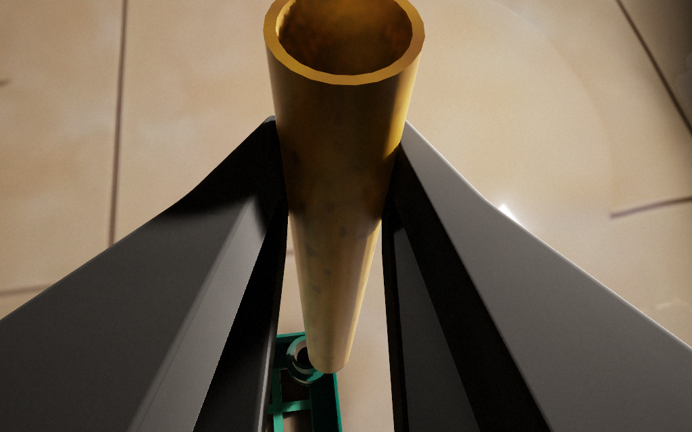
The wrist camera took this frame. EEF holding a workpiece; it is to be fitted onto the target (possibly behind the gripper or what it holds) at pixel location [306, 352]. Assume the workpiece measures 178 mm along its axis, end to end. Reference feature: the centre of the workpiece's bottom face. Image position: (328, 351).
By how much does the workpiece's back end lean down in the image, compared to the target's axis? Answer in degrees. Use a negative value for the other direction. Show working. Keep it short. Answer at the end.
Leading end at (328, 351)
50 mm back along its center line: (330, 322)
If it were straight, that would be at (330, 334)
The difference has a component of 12.3 px up in the image
At about 2.75 px/mm, that's 12.3 / 2.75 = 4.5 mm
Its back end leans asin(4.5 / 50) = 5° that way, so its leading end points down in the image
=> -5
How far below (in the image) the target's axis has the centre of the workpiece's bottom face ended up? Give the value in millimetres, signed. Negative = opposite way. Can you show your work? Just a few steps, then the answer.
Leading end at (328, 351), target at (306, 352)
Gap along the axis ≈ 4.5 mm
Pushed straight on, it lands at (328, 353)
Its miss has a component of 0.8 px down in the image
Scale that way ≈ 2.17 px/mm
Offset = 0.8 / 2.17 = 0.4 mm
=> 0.4
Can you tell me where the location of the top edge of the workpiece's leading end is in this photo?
(329, 331)
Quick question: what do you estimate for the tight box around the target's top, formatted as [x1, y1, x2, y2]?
[290, 335, 322, 369]
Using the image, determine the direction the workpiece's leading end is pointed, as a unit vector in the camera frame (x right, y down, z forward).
[-0.04, 0.49, 0.87]
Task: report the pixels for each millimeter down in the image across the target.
2.2
